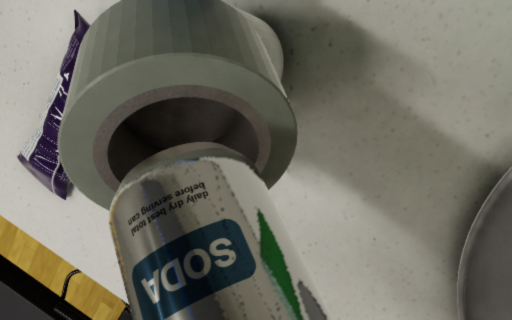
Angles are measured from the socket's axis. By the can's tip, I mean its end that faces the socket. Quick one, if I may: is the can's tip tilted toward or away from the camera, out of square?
Toward
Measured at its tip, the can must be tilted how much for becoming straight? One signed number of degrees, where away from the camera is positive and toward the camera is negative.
+12°
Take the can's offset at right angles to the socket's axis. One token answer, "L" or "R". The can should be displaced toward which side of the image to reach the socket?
R
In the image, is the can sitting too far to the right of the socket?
No
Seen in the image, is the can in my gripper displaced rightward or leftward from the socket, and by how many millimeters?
Leftward, 3.6 mm
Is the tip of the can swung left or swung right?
It's swung left.
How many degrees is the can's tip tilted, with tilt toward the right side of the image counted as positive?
-14°
